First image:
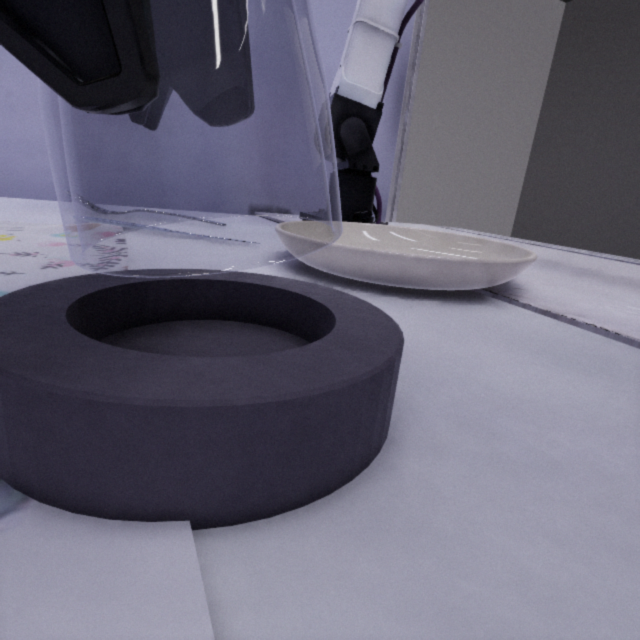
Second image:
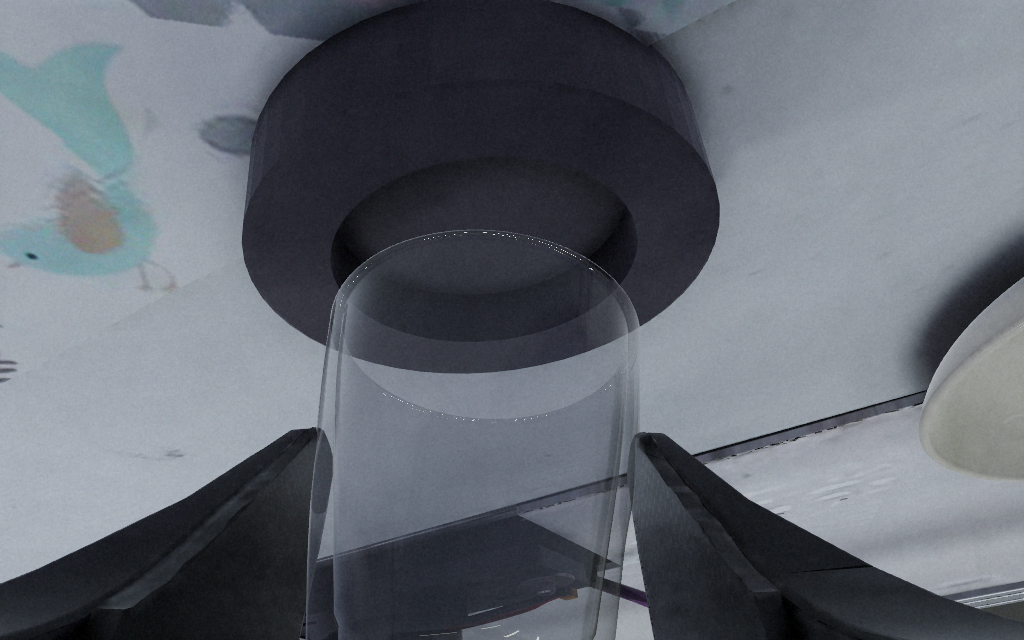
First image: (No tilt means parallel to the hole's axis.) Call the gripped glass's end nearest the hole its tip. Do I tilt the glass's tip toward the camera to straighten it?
Yes.
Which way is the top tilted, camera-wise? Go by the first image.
Toward the camera.
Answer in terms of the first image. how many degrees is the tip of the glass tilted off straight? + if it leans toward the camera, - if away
-4.3°
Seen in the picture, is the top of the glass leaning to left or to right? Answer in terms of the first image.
left
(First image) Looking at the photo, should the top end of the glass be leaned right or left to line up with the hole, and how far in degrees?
Right, 9.8°
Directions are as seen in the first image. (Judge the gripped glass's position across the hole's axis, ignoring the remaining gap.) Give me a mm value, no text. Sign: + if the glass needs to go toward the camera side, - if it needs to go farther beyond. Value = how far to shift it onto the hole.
-2
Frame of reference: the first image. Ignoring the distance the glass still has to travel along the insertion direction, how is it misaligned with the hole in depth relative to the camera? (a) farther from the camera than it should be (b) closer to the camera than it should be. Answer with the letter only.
b
